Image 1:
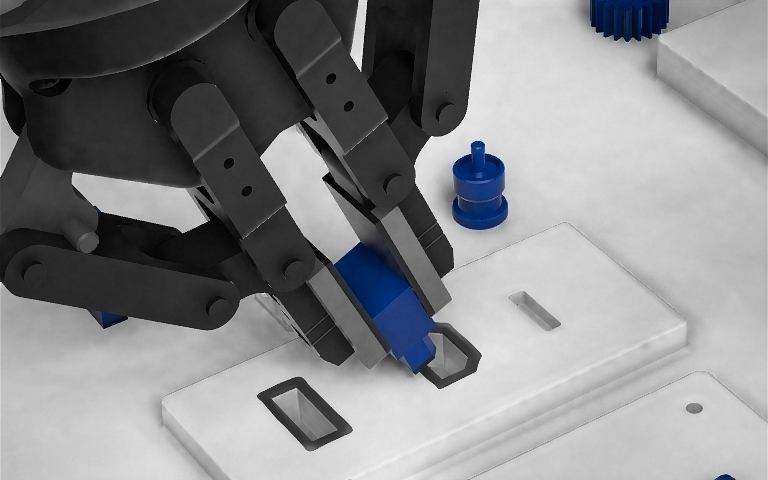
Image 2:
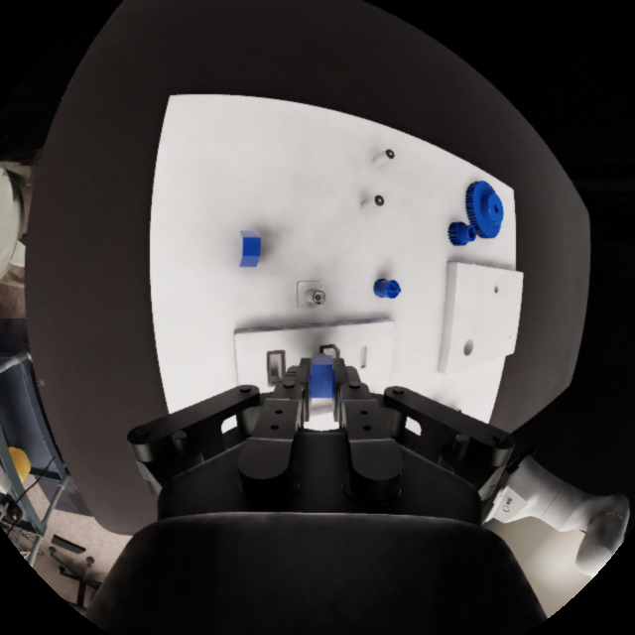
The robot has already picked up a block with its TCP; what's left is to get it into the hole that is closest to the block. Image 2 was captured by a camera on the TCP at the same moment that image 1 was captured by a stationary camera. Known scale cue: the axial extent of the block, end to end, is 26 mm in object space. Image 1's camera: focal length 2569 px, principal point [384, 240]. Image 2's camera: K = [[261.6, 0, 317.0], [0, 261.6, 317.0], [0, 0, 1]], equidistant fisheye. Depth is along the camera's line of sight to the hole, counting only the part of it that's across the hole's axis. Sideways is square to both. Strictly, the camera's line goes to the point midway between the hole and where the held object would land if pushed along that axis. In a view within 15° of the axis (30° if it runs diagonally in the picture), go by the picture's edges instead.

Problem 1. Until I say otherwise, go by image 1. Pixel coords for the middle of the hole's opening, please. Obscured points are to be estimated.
[438, 351]

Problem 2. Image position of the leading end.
[408, 345]

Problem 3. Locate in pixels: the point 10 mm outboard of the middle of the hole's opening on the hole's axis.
[436, 318]

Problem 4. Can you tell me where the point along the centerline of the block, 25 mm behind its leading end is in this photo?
[367, 283]

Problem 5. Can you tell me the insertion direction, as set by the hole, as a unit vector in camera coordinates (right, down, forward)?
[0.05, 0.80, 0.60]

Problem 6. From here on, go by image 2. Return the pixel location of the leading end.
[322, 365]

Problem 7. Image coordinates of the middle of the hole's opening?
[329, 361]

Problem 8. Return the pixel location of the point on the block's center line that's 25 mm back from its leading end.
[322, 381]

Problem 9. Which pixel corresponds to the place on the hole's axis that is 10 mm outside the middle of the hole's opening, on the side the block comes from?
[336, 366]

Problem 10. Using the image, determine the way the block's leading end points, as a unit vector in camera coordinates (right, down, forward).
[0.03, -0.18, 0.98]

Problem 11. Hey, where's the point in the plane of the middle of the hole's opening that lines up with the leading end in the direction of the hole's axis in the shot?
[319, 362]

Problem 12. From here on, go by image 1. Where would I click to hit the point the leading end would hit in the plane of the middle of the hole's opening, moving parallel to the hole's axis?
[409, 362]

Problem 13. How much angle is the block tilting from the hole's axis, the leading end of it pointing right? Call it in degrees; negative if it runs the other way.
20

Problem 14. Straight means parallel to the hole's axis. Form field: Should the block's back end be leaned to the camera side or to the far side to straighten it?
The back end should be leaned 12° to the far side.

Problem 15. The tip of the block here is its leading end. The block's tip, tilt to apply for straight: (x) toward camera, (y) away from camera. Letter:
x

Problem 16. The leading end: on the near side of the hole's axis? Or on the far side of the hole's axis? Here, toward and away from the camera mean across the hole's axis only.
Near side

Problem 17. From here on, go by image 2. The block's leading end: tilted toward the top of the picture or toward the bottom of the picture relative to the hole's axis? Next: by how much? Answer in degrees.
Up, 15°

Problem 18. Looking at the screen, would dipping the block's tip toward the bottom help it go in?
Yes

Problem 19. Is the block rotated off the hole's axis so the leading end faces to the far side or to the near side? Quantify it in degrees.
Far side, 17°

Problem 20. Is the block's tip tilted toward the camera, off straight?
No.
